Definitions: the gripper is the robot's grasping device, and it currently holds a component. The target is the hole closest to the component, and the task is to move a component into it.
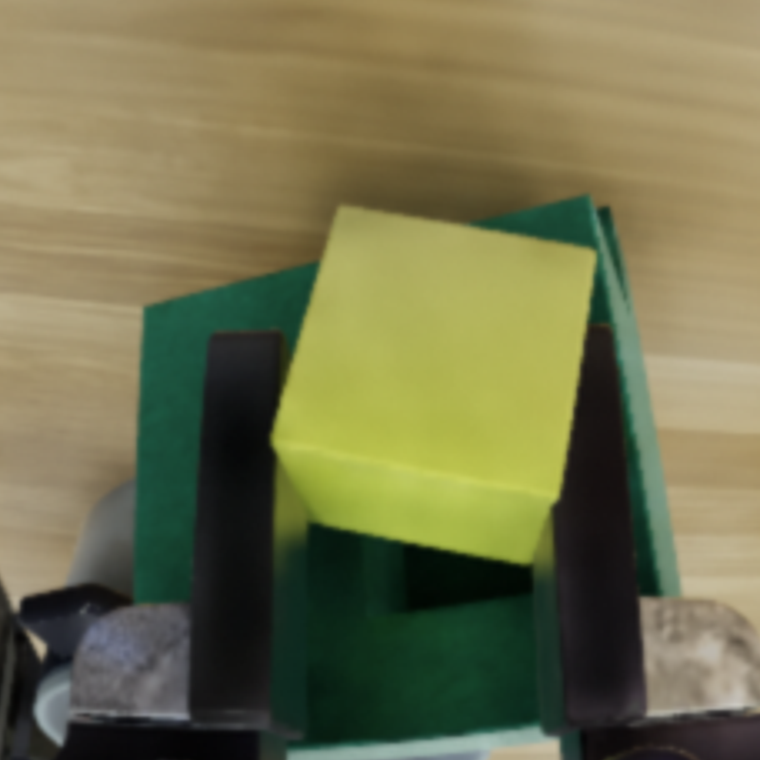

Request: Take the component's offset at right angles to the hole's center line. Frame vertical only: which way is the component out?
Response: Toward the top
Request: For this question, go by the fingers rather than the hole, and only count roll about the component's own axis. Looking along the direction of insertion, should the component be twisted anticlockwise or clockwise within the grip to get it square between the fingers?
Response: anticlockwise
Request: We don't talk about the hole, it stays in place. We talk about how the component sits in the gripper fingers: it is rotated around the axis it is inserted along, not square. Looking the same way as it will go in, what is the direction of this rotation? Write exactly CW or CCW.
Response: CW
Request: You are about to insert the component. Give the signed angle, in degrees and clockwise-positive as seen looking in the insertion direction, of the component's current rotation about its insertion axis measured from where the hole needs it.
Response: +17°
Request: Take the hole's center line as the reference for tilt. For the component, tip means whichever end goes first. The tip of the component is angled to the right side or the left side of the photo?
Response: It is angled to the left side.
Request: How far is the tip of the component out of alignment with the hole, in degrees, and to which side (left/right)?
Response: 18 degrees, left
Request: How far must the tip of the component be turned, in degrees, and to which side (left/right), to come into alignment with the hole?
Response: 18 degrees, right
